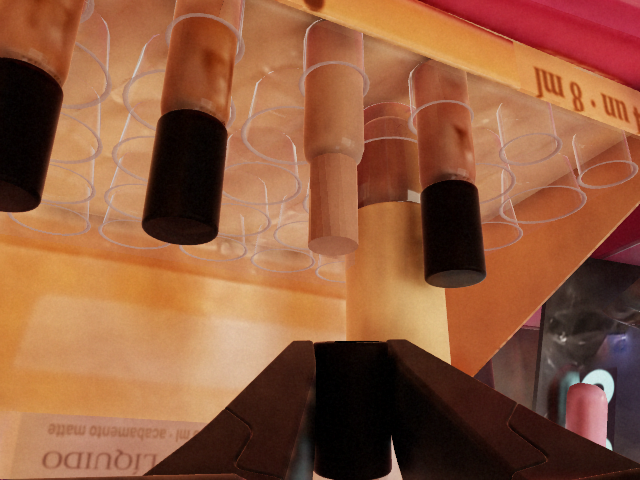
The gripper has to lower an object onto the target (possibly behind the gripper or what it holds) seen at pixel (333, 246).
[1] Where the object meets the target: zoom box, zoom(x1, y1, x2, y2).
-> zoom(180, 120, 530, 470)
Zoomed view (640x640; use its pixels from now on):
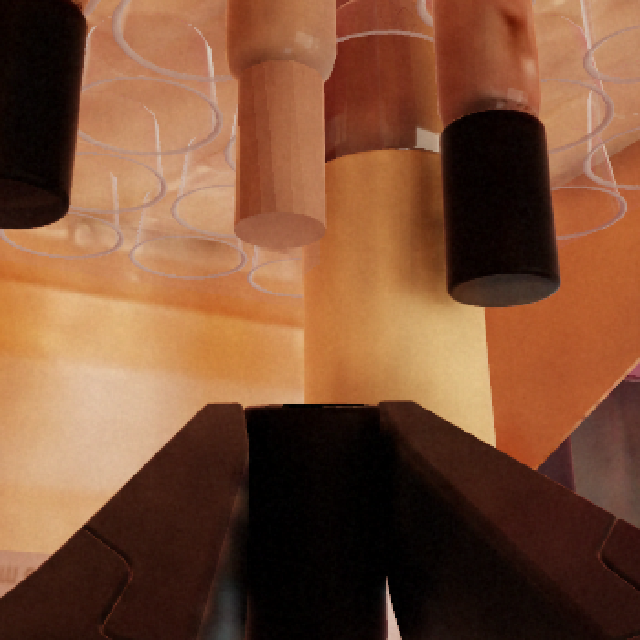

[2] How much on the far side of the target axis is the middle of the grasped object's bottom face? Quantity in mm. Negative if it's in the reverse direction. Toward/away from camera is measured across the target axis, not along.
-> -4

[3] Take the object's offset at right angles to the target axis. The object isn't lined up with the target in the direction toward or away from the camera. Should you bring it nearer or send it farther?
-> Farther

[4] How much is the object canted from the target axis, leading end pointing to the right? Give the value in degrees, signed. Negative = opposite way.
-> -1

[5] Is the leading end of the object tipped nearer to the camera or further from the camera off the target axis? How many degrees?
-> 15° nearer

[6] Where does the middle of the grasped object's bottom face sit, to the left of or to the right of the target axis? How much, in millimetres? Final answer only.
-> 3 mm right

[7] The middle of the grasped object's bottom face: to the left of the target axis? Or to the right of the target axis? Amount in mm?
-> 3 mm right
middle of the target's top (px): [279, 231]
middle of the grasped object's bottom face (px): [311, 405]
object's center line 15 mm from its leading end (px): [314, 552]
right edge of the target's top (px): [326, 230]
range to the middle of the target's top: 11.8 cm
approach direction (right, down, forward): [0.01, -0.92, 0.40]
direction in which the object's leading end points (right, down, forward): [-0.01, -0.99, 0.16]
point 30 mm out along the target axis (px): [279, 489]
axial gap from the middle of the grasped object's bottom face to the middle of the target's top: 22 mm
